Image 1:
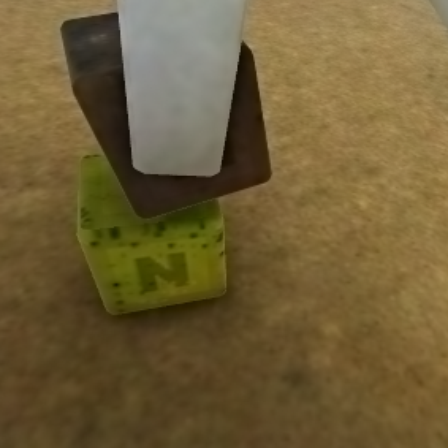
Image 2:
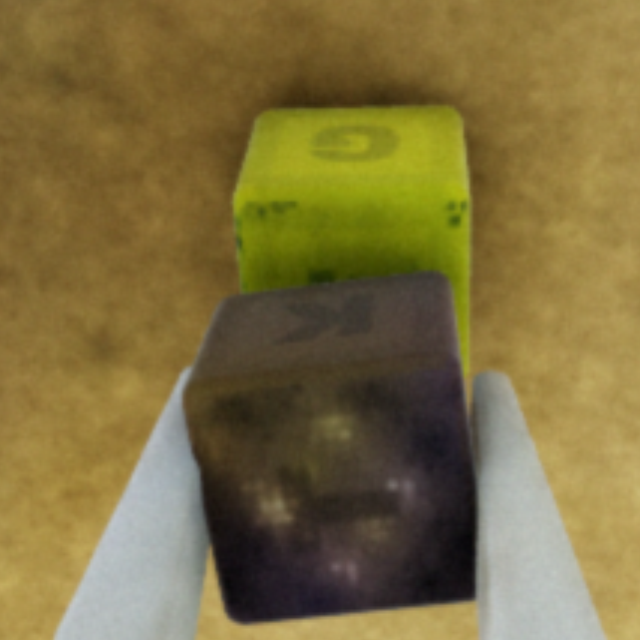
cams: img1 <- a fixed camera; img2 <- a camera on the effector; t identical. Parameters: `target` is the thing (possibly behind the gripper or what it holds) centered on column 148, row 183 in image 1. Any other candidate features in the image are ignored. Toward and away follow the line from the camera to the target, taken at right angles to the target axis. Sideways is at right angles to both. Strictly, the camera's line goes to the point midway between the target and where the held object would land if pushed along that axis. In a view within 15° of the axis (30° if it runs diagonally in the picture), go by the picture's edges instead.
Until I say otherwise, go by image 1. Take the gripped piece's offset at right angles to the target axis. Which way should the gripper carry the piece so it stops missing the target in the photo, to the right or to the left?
It should carry it to the left.
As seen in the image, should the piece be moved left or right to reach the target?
Left
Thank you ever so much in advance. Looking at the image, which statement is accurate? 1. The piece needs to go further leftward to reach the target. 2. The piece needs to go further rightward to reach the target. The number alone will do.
1
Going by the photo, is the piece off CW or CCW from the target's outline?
It's off 6° CCW.
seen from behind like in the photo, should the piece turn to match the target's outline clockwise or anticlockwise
clockwise
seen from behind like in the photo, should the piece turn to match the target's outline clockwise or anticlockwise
clockwise
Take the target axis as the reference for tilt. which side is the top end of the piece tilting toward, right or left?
left
